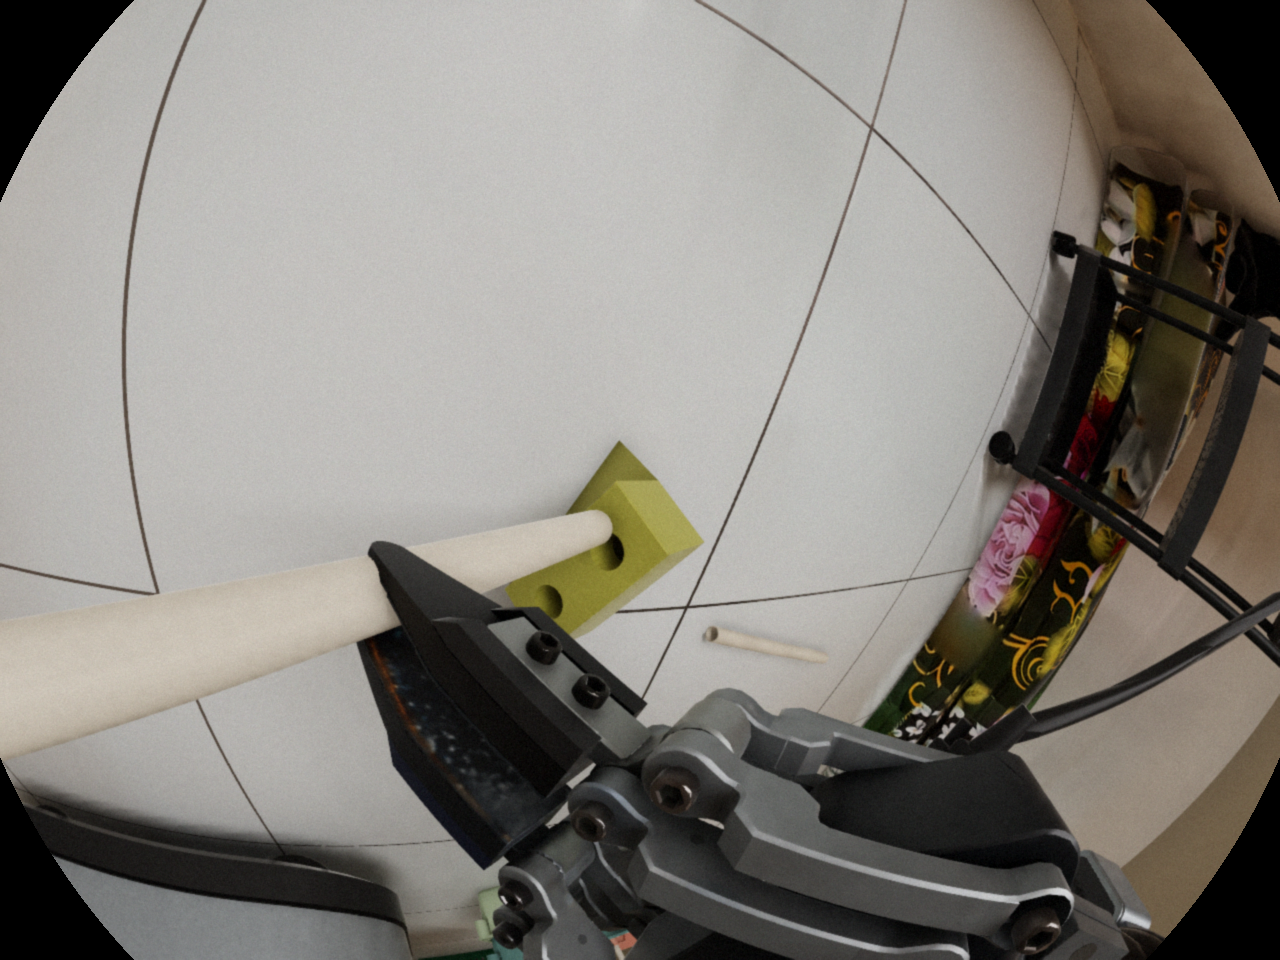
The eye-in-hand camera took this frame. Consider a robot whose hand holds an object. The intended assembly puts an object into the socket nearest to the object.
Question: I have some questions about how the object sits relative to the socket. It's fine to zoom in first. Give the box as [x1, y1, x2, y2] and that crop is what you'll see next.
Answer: [470, 450, 640, 620]
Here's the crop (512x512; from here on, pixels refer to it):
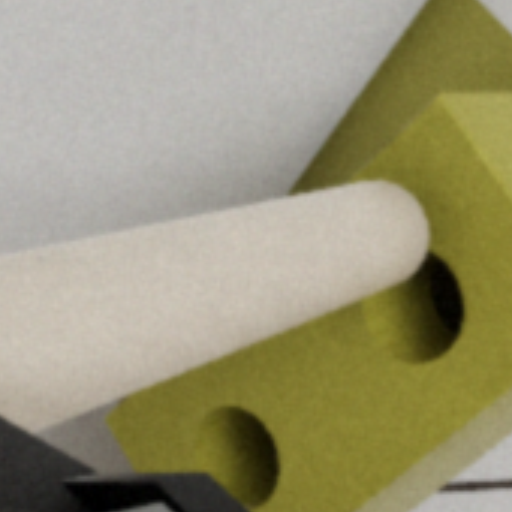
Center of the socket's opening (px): [411, 305]
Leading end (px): [378, 233]
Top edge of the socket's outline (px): [399, 246]
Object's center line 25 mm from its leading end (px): [310, 254]
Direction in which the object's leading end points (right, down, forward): [0.26, -0.02, 0.96]
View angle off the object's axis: 22 deg
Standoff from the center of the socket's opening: 4.5 mm
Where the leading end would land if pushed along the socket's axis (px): [394, 231]
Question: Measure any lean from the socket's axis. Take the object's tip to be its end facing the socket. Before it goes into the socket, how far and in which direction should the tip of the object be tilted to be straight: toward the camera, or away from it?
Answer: 12° toward the camera
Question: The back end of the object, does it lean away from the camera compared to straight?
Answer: No
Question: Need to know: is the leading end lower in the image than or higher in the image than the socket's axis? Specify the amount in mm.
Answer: Higher, 11.3 mm
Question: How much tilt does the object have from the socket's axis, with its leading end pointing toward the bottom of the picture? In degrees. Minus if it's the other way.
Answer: -4
